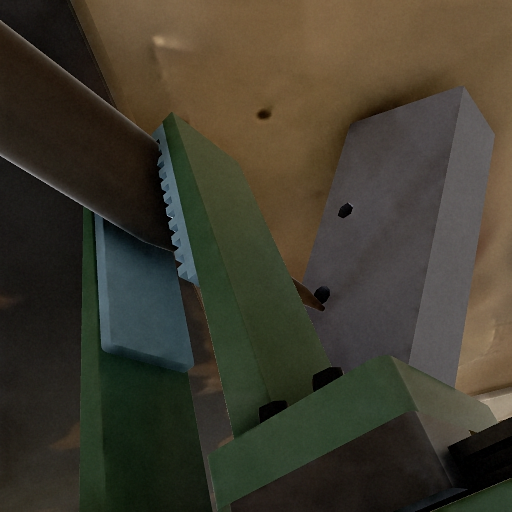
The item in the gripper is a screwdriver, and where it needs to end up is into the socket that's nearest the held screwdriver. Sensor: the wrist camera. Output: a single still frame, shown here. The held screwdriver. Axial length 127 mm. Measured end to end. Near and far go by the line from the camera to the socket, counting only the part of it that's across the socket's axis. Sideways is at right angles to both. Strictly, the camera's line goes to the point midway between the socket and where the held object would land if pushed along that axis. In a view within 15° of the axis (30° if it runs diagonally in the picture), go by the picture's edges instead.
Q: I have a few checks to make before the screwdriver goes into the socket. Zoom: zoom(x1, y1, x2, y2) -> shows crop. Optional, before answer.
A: zoom(290, 260, 390, 360)
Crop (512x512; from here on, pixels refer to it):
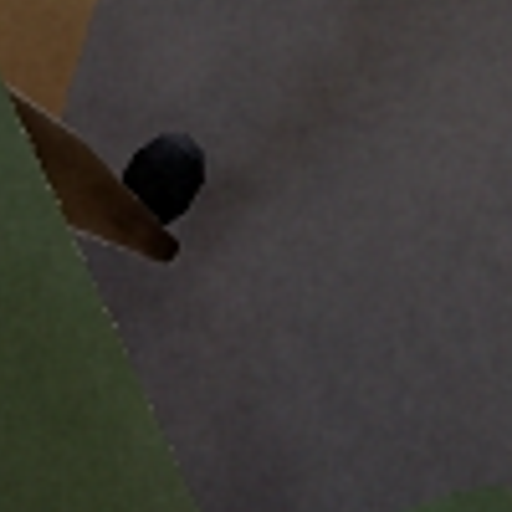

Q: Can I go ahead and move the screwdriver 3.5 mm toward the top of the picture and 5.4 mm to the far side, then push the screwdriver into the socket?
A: Yes. It's already straight, so go ahead.

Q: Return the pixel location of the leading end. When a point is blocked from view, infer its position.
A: (166, 250)

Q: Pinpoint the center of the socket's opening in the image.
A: (160, 181)

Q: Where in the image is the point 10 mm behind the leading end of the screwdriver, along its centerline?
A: (72, 185)

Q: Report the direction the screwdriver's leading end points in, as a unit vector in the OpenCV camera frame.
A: [0.67, 0.47, 0.57]

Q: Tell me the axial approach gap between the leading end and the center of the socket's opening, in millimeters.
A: 1.2 mm

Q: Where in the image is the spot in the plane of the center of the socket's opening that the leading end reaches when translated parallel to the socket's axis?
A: (177, 257)

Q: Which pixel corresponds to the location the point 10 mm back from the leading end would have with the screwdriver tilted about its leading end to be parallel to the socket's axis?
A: (70, 185)
